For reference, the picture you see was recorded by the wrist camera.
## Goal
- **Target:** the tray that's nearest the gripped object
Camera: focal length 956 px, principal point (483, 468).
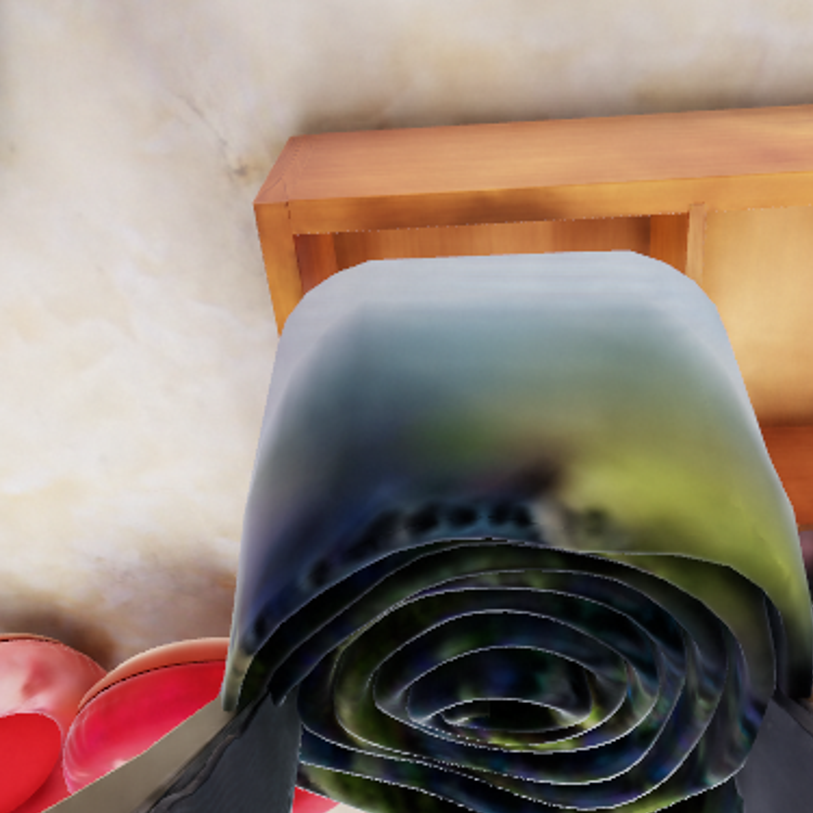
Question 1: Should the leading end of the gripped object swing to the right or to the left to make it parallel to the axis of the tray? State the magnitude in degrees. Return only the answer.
left, 1°
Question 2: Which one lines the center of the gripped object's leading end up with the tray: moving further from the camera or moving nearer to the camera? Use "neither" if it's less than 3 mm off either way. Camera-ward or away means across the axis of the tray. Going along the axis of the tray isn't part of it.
further
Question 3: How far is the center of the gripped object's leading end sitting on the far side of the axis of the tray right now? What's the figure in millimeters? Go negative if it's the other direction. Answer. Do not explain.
-13.3
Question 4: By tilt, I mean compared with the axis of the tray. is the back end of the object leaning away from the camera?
yes
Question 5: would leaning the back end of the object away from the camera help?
no
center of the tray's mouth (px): (499, 397)
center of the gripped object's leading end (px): (503, 436)
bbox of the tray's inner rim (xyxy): [291, 211, 690, 546]
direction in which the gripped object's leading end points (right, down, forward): [0.00, -0.69, 0.72]
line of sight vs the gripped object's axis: 42°
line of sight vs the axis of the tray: 30°
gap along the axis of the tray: 37.4 mm
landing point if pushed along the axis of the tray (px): (499, 344)
